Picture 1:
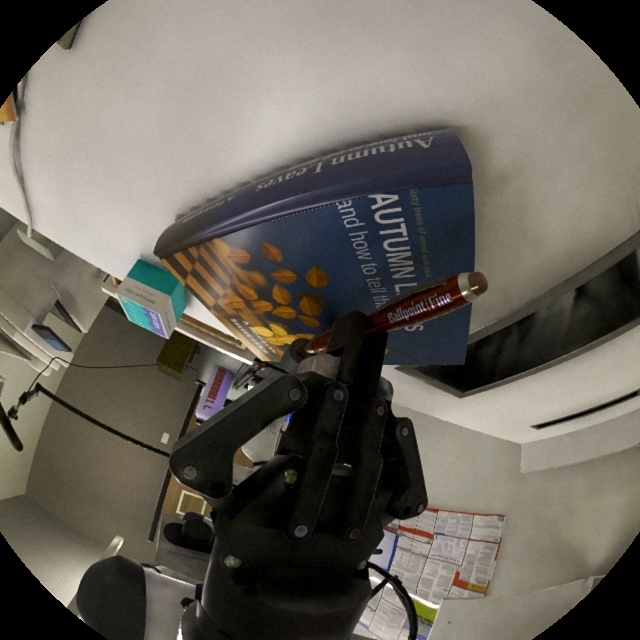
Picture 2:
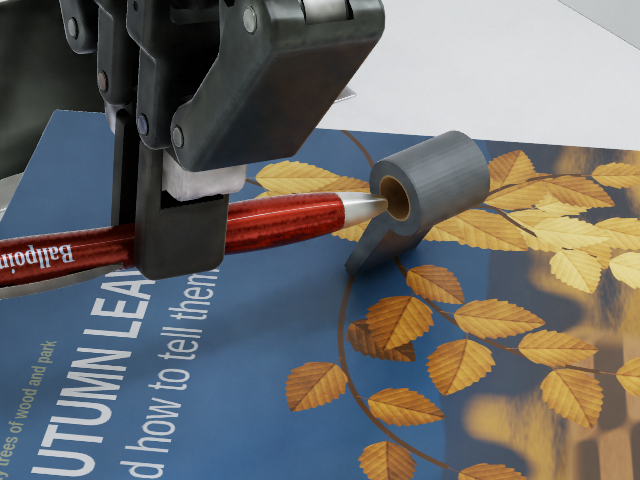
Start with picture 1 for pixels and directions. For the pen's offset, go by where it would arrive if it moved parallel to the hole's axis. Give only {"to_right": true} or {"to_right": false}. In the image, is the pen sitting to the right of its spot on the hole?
{"to_right": true}
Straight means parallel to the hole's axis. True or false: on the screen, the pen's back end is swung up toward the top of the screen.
False
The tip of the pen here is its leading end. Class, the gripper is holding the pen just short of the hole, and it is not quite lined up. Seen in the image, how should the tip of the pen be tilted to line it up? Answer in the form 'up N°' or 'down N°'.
down 10°
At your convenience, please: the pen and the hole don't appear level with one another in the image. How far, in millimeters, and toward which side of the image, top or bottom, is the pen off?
Toward the top, 1.1 mm
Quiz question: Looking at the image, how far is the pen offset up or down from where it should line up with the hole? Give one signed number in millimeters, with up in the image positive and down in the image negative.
+1.1 mm
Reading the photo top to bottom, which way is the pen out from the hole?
Toward the top
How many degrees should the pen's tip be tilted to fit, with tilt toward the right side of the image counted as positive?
7°
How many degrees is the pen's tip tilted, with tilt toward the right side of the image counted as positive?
-7°
